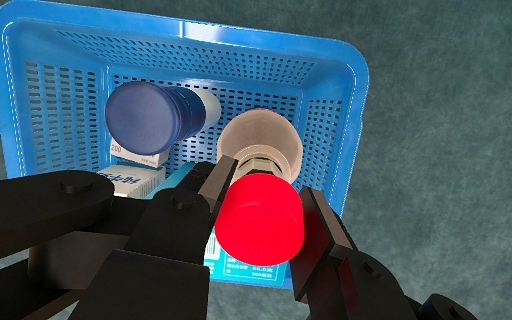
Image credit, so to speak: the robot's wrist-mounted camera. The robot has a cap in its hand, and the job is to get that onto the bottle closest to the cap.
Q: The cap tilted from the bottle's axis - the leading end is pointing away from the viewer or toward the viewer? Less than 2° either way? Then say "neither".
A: toward

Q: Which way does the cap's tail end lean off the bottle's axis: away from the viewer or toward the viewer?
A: away

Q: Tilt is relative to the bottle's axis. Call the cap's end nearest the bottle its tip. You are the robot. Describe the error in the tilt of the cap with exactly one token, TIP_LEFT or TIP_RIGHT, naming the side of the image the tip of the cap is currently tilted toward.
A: TIP_RIGHT

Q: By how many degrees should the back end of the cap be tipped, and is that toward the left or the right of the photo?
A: 6°, toward the right.
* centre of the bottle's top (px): (259, 191)
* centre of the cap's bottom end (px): (262, 204)
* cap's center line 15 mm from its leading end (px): (258, 233)
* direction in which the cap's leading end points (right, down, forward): [0.12, -0.46, 0.88]
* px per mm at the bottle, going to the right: 2.3
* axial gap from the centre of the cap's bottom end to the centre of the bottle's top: 11.3 mm
